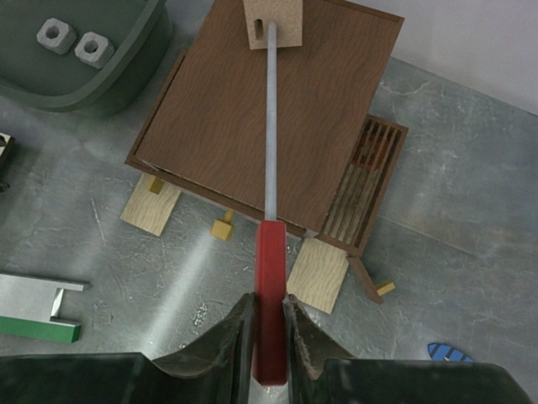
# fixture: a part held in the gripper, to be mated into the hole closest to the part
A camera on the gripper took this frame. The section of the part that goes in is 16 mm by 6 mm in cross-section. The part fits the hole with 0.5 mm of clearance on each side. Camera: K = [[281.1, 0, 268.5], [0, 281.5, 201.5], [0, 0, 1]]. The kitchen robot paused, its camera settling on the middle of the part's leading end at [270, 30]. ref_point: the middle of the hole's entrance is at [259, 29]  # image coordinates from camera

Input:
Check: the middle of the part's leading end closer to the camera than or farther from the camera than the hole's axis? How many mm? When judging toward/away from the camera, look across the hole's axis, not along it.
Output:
1.2 mm closer
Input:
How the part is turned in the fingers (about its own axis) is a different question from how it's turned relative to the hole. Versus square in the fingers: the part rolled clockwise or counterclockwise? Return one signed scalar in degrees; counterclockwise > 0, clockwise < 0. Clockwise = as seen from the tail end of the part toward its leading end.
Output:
-15
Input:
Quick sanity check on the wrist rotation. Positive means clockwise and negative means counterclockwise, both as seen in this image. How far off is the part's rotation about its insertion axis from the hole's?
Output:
17°
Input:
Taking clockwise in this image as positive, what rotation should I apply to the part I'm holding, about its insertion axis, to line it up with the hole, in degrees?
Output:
-17°
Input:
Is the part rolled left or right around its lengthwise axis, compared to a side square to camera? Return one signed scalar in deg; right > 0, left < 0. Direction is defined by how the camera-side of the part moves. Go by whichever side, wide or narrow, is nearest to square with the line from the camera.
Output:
+12
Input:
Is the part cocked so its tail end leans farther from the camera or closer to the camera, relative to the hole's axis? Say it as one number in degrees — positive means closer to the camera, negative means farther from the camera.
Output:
-6
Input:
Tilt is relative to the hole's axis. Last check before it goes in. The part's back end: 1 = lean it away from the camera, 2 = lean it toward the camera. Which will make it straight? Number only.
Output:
2
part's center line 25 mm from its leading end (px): [270, 52]
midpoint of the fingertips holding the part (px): [270, 286]
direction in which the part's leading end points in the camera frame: [0.01, -0.91, 0.41]
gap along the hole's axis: 2.9 mm
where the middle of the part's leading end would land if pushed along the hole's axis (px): [270, 28]
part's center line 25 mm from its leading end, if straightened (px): [270, 48]
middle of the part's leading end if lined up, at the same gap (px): [259, 31]
